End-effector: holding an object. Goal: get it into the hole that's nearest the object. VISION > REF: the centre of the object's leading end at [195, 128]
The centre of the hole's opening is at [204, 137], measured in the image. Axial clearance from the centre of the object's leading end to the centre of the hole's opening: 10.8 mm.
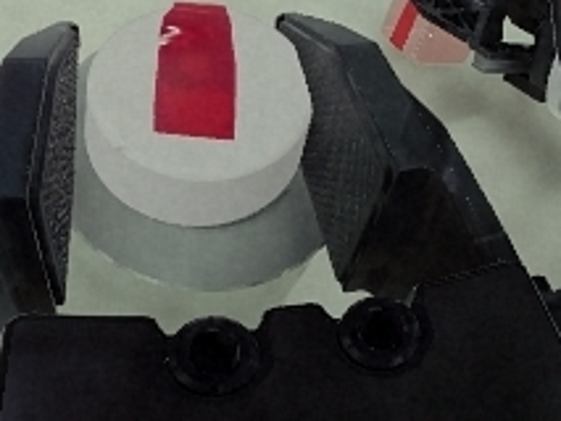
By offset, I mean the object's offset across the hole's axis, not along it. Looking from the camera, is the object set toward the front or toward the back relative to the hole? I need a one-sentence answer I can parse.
It is set toward the front.

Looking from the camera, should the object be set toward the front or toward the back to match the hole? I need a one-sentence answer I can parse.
It should be set toward the back.

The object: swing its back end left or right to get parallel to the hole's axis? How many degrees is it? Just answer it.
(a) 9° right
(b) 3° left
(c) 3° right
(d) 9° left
c

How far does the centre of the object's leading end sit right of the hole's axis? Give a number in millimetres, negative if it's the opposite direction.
-2.1

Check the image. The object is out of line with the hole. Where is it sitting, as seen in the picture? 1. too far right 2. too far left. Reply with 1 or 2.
2

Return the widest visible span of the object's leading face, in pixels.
218

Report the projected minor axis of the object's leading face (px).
176

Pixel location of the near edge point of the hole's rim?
[181, 225]

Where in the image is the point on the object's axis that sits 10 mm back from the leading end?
[200, 94]
